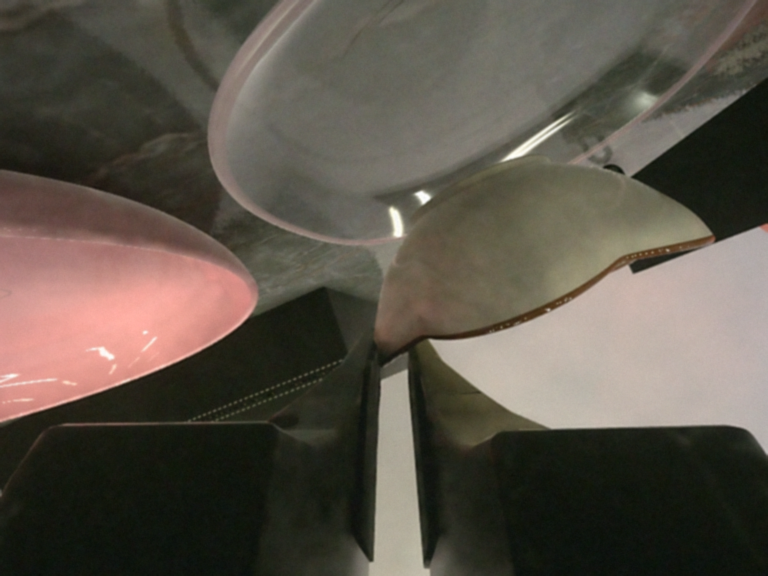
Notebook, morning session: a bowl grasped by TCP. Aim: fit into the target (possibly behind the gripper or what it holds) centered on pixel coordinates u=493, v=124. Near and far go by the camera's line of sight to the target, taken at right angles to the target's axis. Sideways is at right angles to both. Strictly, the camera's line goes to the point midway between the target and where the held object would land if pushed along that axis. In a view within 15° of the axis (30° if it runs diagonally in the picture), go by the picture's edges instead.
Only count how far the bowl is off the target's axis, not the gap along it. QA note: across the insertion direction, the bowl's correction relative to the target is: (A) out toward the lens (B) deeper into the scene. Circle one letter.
A
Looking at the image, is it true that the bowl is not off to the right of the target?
Yes
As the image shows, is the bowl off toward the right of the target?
No
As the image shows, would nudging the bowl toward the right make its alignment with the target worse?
No
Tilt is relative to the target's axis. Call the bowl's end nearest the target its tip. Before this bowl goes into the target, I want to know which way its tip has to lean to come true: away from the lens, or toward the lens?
Away from the lens
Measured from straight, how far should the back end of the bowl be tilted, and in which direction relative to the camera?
4°, toward the camera
